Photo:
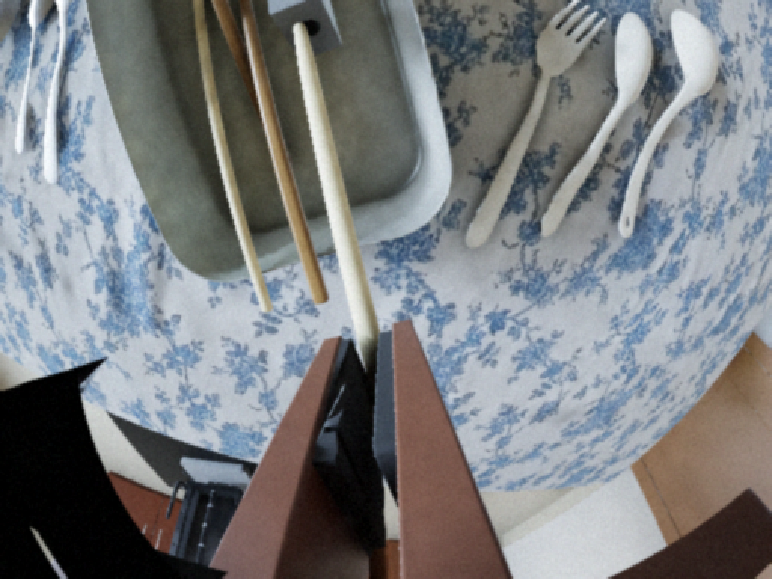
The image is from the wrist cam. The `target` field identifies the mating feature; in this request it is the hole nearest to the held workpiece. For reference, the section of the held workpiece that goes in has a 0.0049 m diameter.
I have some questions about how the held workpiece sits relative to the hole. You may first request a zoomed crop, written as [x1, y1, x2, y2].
[230, 0, 390, 160]
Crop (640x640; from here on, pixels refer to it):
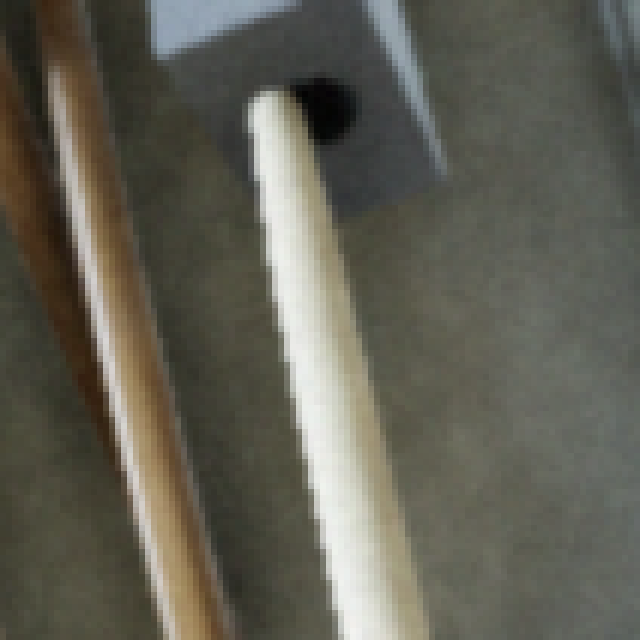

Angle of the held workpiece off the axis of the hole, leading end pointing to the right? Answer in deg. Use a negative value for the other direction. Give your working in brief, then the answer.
Leading end at (273, 102)
50 mm back along its center line: (380, 611)
If it were straight, that would be at (376, 612)
The difference has a component of 4.6 px to the right
At about 15.99 px/mm, that's 4.6 / 15.99 = 0.3 mm
Its back end leans asin(0.3 / 50) = 0° that way
Final answer: 0

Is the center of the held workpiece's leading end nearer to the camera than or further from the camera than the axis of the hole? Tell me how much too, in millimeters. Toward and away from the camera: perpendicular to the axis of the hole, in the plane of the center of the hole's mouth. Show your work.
Leading end at (273, 102), hole at (312, 113)
Gap along the axis ≈ 1.0 mm
Pushed straight in, it lands at (272, 95)
Its miss has a component of 27.1 px nearer to the camera
Scale that way ≈ 8.47 px/mm
Offset = 27.1 / 8.47 = 3.2 mm
Final answer: 3.2 mm nearer
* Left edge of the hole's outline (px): (263, 124)
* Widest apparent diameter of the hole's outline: 99 px
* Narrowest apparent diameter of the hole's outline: 66 px
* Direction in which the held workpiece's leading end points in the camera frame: [-0.24, -0.97, 0.04]
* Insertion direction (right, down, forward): [-0.24, -0.97, 0.04]
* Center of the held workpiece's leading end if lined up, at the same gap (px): (314, 121)
